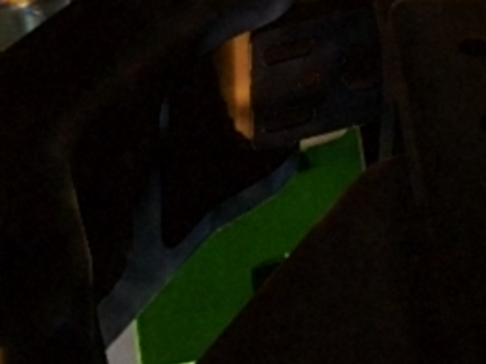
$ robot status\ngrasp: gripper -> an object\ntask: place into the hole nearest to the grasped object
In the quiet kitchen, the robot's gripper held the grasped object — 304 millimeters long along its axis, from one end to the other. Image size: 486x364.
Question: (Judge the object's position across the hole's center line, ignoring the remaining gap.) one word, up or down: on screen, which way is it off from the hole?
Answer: up
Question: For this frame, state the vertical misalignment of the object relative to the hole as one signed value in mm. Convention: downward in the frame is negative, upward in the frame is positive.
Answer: +5.1 mm
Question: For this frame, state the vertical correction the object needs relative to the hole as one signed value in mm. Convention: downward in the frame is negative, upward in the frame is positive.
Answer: -5.1 mm
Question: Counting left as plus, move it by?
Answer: 6.9 mm
